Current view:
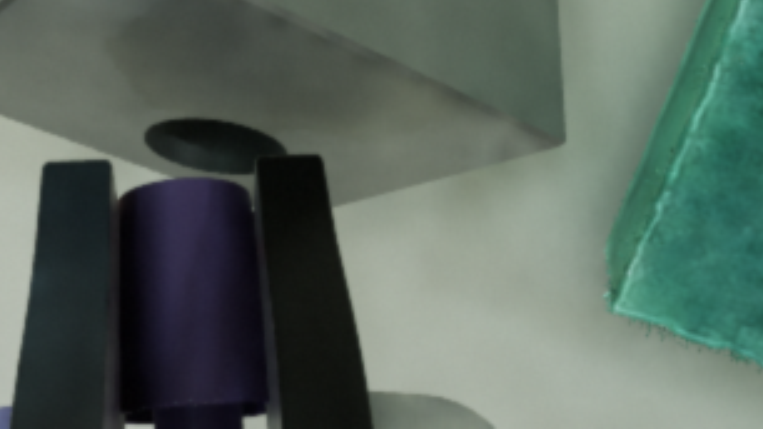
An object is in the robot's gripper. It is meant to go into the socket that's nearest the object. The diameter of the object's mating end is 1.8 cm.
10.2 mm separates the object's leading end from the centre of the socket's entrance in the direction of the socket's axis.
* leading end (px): [183, 197]
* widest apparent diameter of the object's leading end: 135 px
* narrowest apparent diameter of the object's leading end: 41 px
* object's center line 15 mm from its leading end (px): [192, 334]
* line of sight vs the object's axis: 73°
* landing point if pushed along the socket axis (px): [195, 116]
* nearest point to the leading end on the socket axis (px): [204, 225]
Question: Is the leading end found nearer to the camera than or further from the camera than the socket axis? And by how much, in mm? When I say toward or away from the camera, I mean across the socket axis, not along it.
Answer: 9.4 mm nearer
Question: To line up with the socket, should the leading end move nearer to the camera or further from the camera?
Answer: further
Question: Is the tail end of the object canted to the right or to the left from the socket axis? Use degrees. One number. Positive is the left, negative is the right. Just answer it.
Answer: -12
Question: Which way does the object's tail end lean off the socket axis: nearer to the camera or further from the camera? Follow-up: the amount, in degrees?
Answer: 0°
